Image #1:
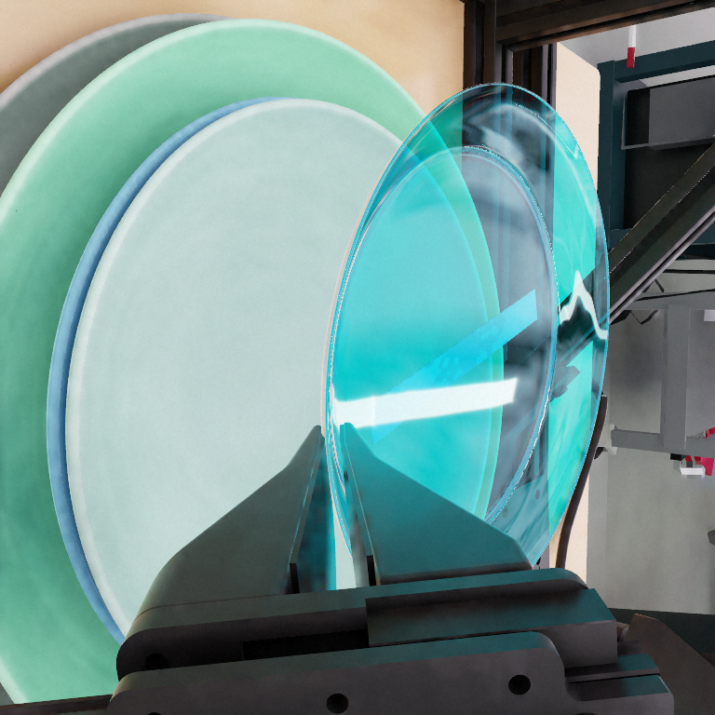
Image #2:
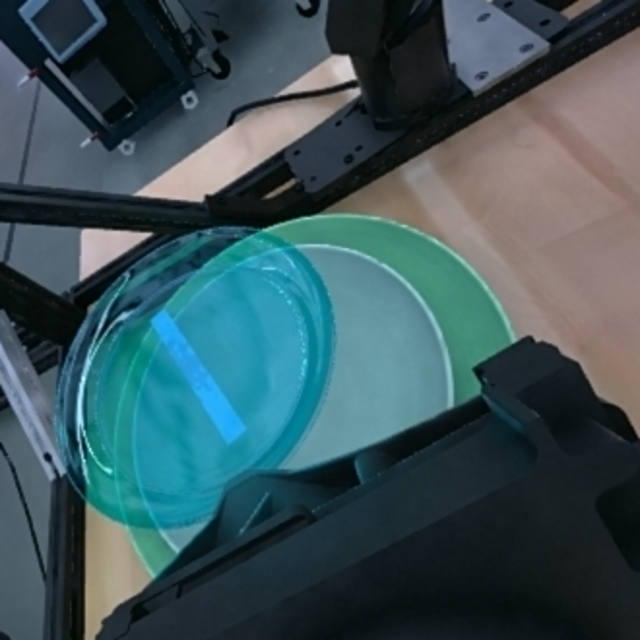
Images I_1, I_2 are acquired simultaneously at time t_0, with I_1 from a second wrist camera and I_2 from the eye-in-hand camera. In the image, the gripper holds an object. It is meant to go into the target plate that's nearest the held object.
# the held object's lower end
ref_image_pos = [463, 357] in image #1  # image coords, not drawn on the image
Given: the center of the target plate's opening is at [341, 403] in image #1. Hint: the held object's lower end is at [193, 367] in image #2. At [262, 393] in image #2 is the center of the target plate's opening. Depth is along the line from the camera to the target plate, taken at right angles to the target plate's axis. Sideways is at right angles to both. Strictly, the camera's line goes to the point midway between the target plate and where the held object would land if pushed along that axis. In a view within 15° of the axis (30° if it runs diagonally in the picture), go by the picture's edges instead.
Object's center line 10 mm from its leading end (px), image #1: [491, 361]
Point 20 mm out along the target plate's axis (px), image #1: [389, 408]
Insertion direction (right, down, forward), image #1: [-0.78, -0.04, 0.63]
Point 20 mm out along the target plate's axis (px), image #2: [245, 381]
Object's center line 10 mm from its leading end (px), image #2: [183, 359]
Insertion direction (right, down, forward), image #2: [0.48, 0.39, 0.78]
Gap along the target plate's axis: 42.2 mm
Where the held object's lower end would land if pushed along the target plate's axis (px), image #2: [234, 392]
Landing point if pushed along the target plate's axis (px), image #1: [357, 352]
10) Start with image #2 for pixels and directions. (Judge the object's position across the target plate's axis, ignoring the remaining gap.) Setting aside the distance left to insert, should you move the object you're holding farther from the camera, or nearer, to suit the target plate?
Nearer
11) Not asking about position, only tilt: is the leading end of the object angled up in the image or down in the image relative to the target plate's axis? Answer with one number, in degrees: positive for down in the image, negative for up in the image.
3
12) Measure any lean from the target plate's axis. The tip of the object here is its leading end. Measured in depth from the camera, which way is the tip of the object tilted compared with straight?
Away from the camera
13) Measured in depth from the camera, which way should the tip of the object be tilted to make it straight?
Toward the camera
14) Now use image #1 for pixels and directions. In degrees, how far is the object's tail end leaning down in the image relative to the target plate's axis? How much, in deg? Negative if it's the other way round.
5
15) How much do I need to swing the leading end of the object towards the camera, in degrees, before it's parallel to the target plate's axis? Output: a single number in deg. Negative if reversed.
0
